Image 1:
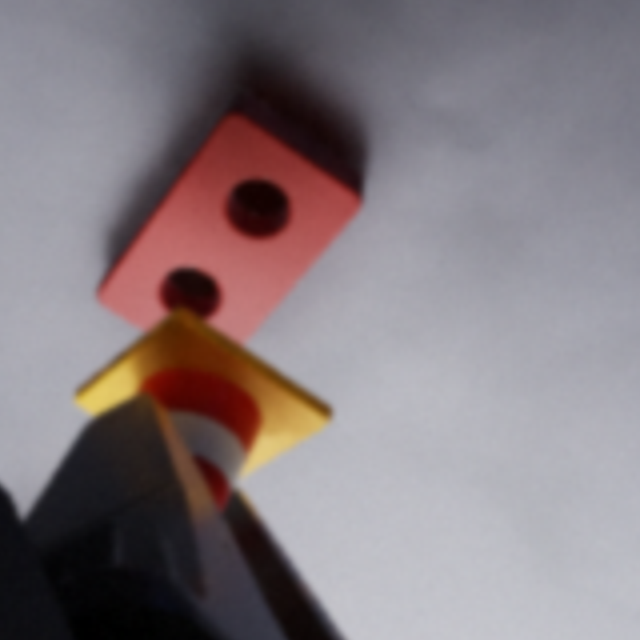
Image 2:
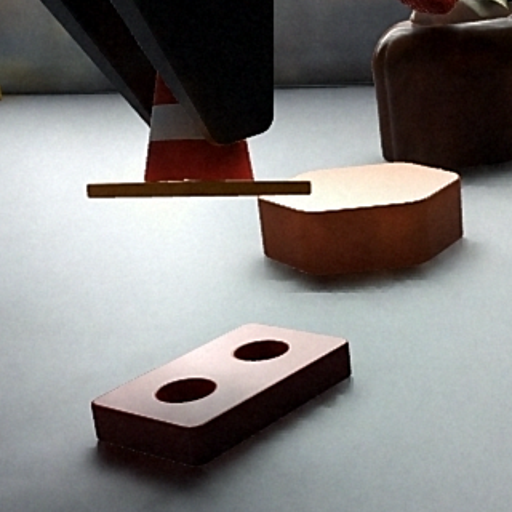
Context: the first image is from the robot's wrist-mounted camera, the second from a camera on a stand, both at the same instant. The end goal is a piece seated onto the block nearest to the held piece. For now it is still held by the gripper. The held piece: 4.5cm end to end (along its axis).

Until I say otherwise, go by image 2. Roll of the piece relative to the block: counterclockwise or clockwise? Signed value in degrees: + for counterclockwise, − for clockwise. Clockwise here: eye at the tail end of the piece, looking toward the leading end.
-7
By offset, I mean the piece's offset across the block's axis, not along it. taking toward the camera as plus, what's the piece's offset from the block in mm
-7 mm
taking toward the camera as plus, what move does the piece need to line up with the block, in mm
+7 mm
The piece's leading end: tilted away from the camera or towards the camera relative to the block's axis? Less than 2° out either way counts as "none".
towards
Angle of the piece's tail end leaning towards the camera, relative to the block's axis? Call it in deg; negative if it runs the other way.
-12
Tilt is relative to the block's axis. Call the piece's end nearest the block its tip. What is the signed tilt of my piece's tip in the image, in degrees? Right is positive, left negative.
-6°
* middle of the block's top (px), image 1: (223, 253)
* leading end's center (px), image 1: (202, 398)
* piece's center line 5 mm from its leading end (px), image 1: (194, 424)
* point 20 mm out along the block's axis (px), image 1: (202, 322)
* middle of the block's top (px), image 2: (224, 369)
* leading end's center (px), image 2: (199, 196)
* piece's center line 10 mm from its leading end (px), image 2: (197, 137)
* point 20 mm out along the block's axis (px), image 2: (208, 260)
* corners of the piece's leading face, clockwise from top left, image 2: (84, 198), (209, 196), (314, 195), (187, 197)
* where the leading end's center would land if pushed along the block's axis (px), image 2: (222, 355)
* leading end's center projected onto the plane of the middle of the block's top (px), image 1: (232, 290)
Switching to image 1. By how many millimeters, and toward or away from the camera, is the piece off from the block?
6 mm away from the camera.
